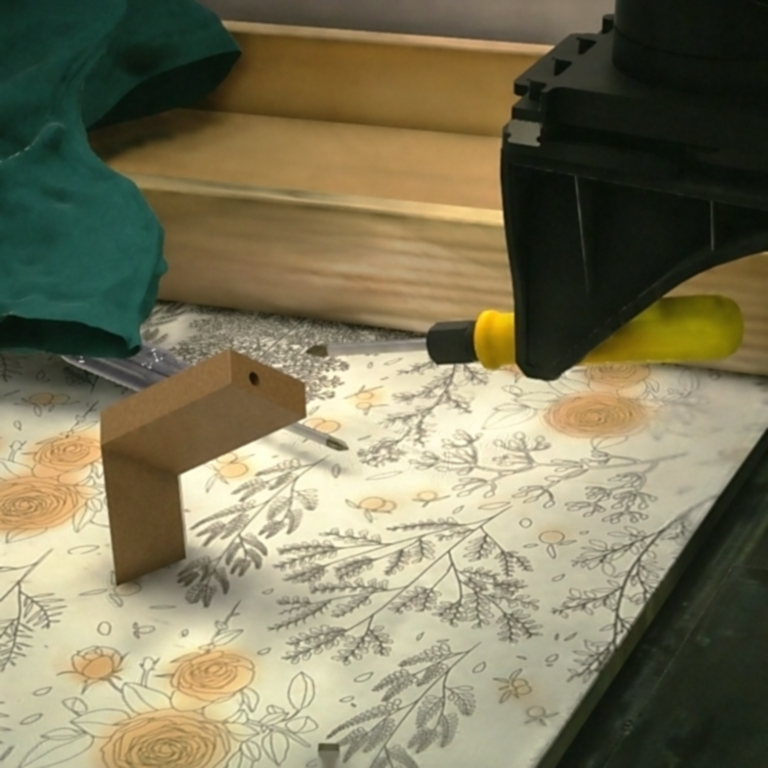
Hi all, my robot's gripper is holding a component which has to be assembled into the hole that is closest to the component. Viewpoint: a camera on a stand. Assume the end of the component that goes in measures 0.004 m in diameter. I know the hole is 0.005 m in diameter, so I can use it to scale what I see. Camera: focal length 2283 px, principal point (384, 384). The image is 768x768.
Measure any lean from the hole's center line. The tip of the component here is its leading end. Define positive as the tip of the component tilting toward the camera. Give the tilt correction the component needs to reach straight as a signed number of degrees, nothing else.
-4

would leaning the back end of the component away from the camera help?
no

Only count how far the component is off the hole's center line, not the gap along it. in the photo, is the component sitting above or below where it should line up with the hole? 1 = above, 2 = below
1

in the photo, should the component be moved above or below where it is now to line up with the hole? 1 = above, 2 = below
2

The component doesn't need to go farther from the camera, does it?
No, it doesn't.
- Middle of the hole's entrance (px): (254, 379)
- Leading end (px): (306, 351)
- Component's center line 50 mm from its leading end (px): (446, 343)
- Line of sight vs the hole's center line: 53°
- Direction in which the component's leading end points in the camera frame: [-0.88, 0.04, 0.47]
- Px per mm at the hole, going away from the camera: 1.9

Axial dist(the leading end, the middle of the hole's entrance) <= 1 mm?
No
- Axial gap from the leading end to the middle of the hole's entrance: 22 mm
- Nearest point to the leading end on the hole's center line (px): (303, 355)
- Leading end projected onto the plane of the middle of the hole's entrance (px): (257, 374)
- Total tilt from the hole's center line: 19°
